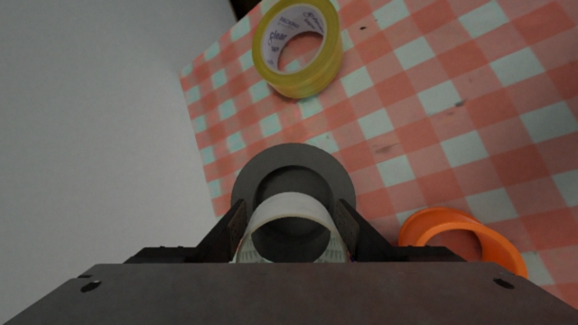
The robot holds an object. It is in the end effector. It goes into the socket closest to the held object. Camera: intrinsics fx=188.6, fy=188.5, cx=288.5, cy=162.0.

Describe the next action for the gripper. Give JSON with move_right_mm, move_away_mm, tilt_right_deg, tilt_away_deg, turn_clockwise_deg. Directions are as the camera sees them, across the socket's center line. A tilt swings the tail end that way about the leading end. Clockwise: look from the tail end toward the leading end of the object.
{"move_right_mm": 4.1, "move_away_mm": -20.4, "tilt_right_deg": 0, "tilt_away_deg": -5, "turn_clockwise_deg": 0}
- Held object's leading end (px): [290, 232]
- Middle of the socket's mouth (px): [293, 205]
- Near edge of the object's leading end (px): [288, 192]
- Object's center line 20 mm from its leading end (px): [291, 245]
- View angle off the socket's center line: 18°
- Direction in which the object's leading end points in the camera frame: [-0.01, -0.17, 0.99]

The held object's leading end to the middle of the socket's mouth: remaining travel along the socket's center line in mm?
Hard to tell from this far: probably 2 to 23 mm. A closer look would settle it.
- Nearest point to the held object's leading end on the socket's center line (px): [294, 211]
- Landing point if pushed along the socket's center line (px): [290, 225]
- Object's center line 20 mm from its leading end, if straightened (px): [291, 243]
